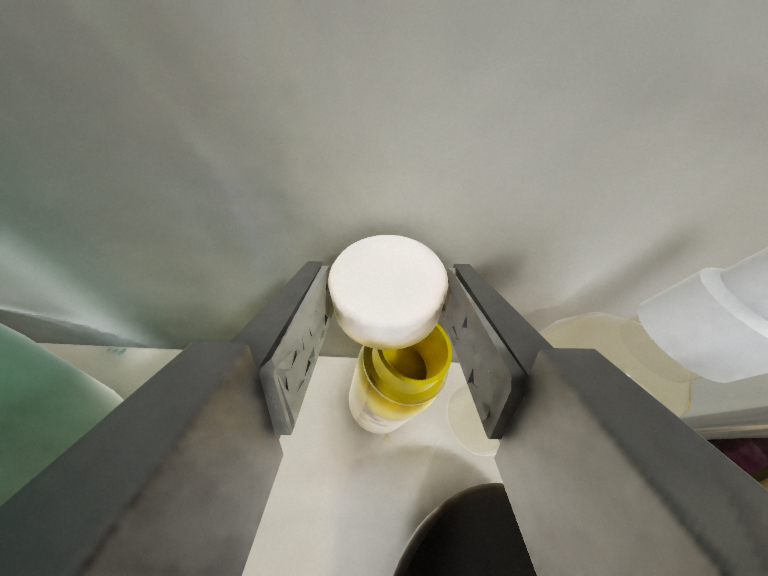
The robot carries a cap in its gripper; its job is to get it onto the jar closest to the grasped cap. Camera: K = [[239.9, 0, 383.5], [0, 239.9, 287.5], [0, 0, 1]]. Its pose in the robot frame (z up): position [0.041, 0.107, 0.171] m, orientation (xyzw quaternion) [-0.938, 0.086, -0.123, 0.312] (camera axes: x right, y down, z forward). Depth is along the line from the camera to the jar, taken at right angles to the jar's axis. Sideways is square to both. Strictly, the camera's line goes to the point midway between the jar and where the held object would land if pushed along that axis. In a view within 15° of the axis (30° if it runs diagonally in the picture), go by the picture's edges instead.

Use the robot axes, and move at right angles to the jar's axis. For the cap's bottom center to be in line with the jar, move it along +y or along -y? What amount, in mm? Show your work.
Move right ≈ 13.5 mm, along [0.78, -0.63, 0.00]
Move to the far side ≈ -0.9 mm, along [0.63, 0.78, 0.00]
y: 13.5 × -0.63 + -0.9 × 0.78 = -9.2 mm
Answer: -y, 9.2 mm
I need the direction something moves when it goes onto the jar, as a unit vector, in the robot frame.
[0.00, 0.00, -1.00]
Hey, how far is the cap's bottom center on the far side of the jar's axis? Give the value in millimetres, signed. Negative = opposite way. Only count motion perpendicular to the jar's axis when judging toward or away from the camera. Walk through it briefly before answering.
Bottom at (387, 302), jar at (414, 344)
Gap along the axis ≈ 13.2 mm
Pushed straight on, it lands at (380, 324)
Its miss has a component of 2.4 px to the far side
Scale that way ≈ 2.58 px/mm
Offset = 2.4 / 2.58 = 0.9 mm
Answer: 0.9
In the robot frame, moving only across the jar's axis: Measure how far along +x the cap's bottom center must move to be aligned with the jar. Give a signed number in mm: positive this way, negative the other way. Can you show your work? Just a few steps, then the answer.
Move right ≈ 13.5 mm, along [0.78, -0.63, 0.00]
Move to the far side ≈ -0.9 mm, along [0.63, 0.78, 0.00]
x: 13.5 × 0.78 + -0.9 × 0.63 = 10.0 mm
Answer: 10.0
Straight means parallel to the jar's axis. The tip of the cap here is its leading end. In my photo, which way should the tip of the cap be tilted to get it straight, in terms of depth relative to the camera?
Toward the camera
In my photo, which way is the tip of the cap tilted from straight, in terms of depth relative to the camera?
Away from the camera
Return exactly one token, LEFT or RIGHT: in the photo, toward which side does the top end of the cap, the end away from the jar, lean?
LEFT
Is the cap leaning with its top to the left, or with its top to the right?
Top to the left
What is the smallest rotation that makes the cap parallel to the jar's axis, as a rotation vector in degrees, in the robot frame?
[2, 10, 0]
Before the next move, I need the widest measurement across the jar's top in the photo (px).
80 px
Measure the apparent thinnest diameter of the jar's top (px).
68 px
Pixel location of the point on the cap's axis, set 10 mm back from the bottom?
(388, 281)
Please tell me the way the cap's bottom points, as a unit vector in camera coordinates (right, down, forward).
[-0.01, 0.61, 0.79]
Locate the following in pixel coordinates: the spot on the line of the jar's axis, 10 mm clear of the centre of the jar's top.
(424, 330)
